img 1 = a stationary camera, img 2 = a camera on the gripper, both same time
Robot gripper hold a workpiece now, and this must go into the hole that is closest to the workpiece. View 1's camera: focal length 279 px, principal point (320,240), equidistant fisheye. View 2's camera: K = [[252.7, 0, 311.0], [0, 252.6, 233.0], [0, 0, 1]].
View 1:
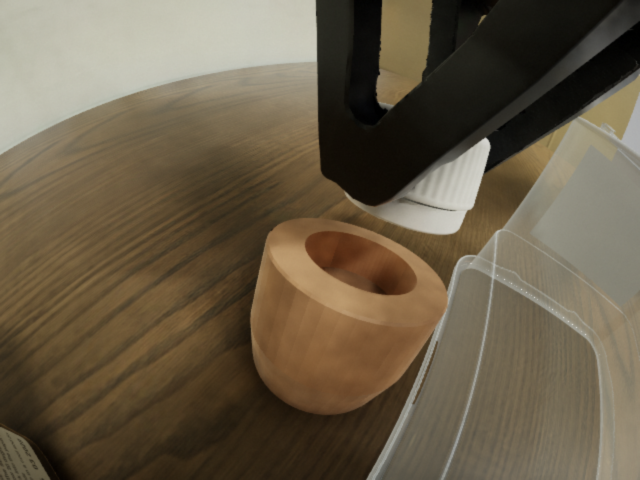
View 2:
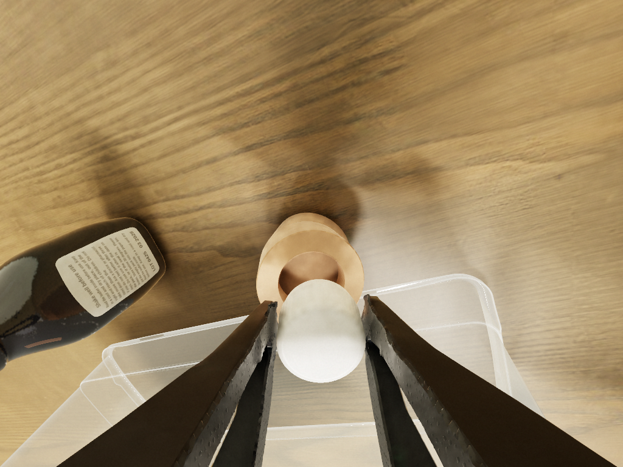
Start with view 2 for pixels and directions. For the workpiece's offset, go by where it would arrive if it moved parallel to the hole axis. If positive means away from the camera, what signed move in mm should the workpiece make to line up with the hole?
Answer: -4.6 mm
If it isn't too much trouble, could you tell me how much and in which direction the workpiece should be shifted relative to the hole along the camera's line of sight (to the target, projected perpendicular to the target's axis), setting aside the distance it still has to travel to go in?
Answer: 4.6 mm toward the camera
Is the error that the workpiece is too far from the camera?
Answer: Yes
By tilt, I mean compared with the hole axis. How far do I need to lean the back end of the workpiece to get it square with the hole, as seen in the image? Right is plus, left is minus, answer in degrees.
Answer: 7°
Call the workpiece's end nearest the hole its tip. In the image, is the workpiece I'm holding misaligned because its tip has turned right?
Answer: Yes
